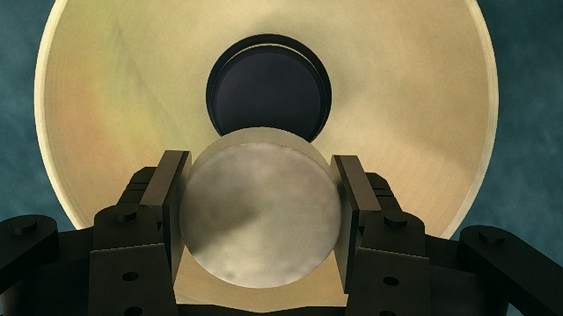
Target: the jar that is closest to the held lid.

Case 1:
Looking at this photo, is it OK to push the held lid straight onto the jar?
Not yet. Swing the held lid's tail end 7° toward the top of the picture, pivoting on its leading end. Move the held lid 2.2 mm right and 20.9 mm toward the top of the picture. Then guide it straight on.
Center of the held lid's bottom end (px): x=261, y=198
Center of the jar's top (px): x=268, y=105
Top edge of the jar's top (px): x=268, y=46
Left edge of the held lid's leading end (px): x=184, y=199
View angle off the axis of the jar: 10°
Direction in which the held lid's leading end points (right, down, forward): [-0.03, -0.37, 0.93]
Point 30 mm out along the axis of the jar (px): x=268, y=125

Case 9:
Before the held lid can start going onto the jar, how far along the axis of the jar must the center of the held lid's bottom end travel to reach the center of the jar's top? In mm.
Hard to tell when looking along the axis: probably 15 to 32 mm. A look from the side would help.
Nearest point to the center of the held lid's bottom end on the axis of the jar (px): x=268, y=120
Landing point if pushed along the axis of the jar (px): x=262, y=173
